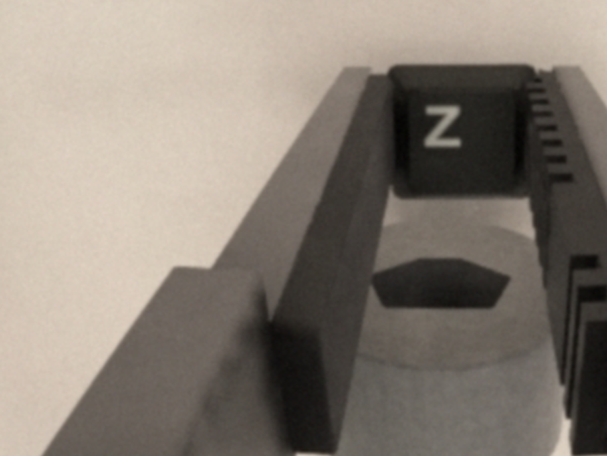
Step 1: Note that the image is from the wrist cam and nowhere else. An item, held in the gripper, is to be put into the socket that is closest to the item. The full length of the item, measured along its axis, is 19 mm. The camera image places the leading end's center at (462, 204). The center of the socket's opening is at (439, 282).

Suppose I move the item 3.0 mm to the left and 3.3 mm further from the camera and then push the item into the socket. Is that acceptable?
No. That move goes the wrong way. Move the item 3.0 mm to the left and 3.3 mm nearer to the camera. Then slide it straight in.
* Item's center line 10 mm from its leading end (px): (462, 132)
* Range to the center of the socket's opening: 10.1 cm
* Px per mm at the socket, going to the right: 7.6
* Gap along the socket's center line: 9.9 mm
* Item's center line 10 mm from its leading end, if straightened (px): (463, 132)
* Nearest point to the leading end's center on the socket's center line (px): (438, 216)
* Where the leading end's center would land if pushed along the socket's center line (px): (461, 268)
